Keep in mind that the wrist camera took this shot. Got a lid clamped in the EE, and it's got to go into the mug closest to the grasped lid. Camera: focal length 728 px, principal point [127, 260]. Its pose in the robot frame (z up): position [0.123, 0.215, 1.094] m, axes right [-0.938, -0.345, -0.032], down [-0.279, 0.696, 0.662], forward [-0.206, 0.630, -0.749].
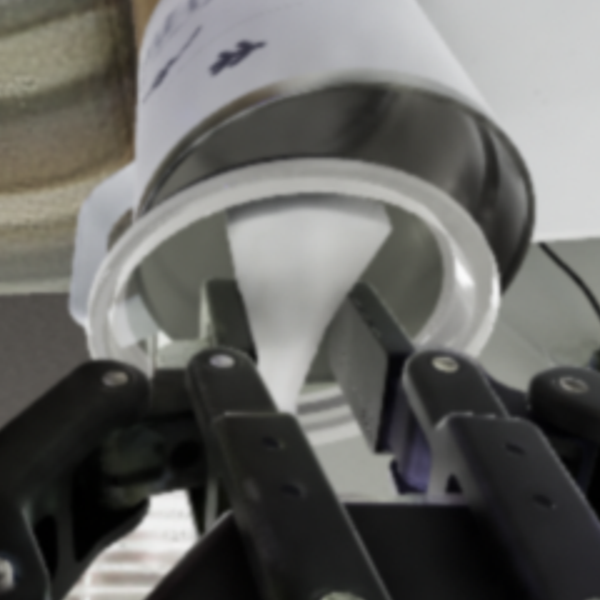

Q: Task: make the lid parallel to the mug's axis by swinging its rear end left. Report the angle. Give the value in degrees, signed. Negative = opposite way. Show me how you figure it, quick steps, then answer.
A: Leading end at [280, 301]
10 mm back along its center line: [286, 333]
If it were straight, that would be at [285, 332]
The difference has a component of 0.4 px right
At about 4.52 px/mm, that's 0.4 / 4.52 = 0.1 mm
Its rear end leans asin(0.1 / 10) = 1° that way, so its leading end points left
Final answer: +1
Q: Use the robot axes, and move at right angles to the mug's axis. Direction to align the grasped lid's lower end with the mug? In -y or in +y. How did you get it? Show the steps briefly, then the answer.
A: Move right ≈ 12.2 mm, along [-0.79, -0.61, 0.00]
Move away from the camera ≈ -8.2 mm, along [-0.61, 0.79, 0.00]
y: 12.2 × -0.61 + -8.2 × 0.79 = -13.9 mm
Final answer: -y
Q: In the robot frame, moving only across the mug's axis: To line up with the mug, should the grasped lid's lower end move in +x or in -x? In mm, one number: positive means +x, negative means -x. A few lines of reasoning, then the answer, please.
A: Move right ≈ 12.2 mm, along [-0.79, -0.61, 0.00]
Move away from the camera ≈ -8.2 mm, along [-0.61, 0.79, 0.00]
x: 12.2 × -0.79 + -8.2 × -0.61 = -4.6 mm
Final answer: -4.6
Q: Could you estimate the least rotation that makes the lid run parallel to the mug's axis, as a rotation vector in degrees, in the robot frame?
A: [1, 1, 0]
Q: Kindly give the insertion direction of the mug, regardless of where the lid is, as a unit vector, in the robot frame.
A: [0.00, 0.00, -1.00]
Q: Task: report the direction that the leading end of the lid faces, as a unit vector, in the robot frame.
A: [0.02, -0.01, -1.00]
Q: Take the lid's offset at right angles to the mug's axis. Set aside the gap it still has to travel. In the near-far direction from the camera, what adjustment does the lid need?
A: Move it nearer the camera.
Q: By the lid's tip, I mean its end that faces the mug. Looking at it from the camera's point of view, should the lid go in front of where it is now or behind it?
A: front
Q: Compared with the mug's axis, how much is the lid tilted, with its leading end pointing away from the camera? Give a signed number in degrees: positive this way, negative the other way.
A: -1
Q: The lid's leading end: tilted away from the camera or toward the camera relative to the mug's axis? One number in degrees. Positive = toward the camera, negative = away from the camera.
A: +1
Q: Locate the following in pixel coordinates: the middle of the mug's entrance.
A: [326, 260]
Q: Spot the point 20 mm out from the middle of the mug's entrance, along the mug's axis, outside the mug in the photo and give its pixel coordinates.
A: [343, 324]
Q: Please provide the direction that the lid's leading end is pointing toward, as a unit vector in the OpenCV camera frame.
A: [0.02, -0.68, 0.73]
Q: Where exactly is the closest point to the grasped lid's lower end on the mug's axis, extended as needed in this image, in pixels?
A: [328, 266]
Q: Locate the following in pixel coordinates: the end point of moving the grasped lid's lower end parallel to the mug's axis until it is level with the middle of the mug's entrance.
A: [279, 295]
